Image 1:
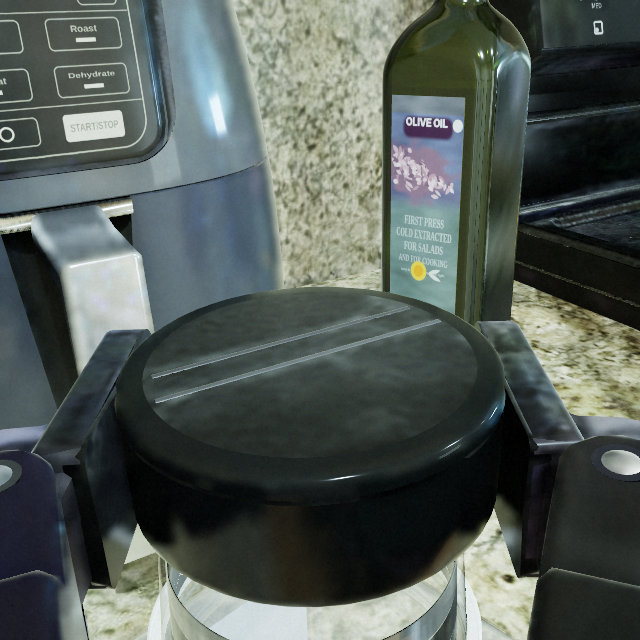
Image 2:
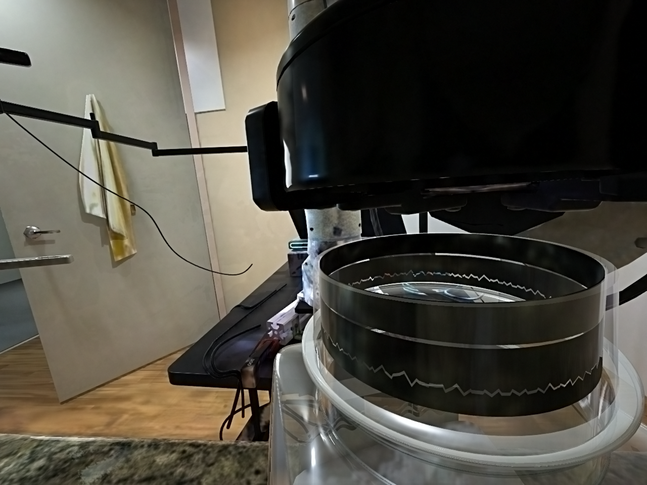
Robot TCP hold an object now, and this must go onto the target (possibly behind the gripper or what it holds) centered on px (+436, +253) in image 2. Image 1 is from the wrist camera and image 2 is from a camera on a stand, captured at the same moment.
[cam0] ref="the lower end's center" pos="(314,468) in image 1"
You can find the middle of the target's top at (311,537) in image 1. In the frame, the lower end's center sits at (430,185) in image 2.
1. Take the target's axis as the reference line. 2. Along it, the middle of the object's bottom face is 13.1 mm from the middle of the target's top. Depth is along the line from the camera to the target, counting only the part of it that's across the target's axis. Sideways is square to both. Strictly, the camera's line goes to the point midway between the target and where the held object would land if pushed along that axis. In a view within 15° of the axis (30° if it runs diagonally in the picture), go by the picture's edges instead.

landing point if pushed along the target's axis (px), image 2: (431,253)
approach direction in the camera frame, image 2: [0.08, 0.98, 0.19]
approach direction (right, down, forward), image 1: [0.03, 0.92, 0.39]
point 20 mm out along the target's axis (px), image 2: (436,146)
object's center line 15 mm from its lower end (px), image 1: (311,385)
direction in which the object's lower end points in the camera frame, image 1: [0.03, 0.90, 0.44]
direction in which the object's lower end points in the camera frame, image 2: [0.05, 0.99, 0.16]
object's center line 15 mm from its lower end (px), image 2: (431,100)
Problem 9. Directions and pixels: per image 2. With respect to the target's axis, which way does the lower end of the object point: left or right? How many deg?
left, 0.9°
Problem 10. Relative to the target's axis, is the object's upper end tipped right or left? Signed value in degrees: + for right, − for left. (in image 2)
+0.9
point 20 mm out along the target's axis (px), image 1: (306,431)
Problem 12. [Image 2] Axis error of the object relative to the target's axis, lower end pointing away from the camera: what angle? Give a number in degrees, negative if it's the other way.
-2.5
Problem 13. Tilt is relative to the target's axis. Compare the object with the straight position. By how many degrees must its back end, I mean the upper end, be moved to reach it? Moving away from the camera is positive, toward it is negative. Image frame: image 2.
-2.5°
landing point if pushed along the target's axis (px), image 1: (317,536)
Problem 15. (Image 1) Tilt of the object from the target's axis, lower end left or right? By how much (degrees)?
right, 0.4°
